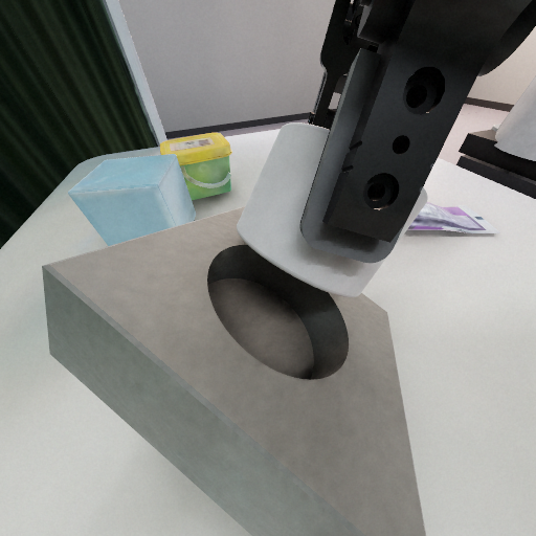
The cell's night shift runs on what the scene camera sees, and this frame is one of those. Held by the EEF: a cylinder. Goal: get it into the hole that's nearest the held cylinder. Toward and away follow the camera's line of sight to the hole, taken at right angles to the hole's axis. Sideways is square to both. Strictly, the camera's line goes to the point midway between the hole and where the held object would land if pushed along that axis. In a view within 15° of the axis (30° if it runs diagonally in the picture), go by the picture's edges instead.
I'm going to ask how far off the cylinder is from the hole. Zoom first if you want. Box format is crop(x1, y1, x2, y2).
crop(130, 160, 420, 450)
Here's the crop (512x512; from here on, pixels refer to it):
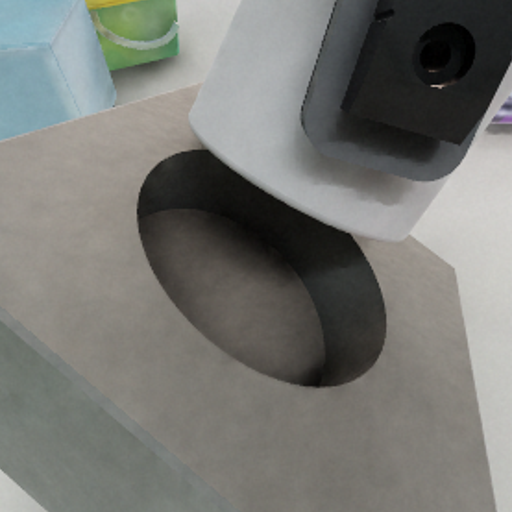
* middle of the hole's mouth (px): x=273, y=242
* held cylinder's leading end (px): x=295, y=172
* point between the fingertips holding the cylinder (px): x=337, y=109
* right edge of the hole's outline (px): x=385, y=335
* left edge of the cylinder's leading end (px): x=197, y=115
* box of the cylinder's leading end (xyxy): [185, 115, 403, 246]
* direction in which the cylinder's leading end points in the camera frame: [-0.45, 0.84, 0.30]
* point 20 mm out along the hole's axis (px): x=330, y=174
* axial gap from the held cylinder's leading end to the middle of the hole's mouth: 10 mm
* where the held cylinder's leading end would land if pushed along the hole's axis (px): x=272, y=201
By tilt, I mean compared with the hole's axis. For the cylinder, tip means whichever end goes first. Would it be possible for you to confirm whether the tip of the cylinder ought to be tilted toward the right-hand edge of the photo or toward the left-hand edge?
It ought to be tilted toward the left-hand edge.
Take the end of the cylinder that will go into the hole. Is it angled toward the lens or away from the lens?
Toward the lens
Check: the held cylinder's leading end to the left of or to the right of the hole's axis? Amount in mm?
left, 6 mm
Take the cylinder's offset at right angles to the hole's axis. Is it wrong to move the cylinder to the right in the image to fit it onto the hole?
No
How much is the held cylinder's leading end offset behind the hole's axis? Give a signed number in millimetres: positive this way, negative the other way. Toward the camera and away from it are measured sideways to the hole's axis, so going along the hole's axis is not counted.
13
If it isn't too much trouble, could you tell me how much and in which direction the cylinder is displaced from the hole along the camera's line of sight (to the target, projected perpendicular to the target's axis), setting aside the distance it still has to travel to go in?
13 mm away from the camera
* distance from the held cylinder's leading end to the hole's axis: 14 mm
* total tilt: 16°
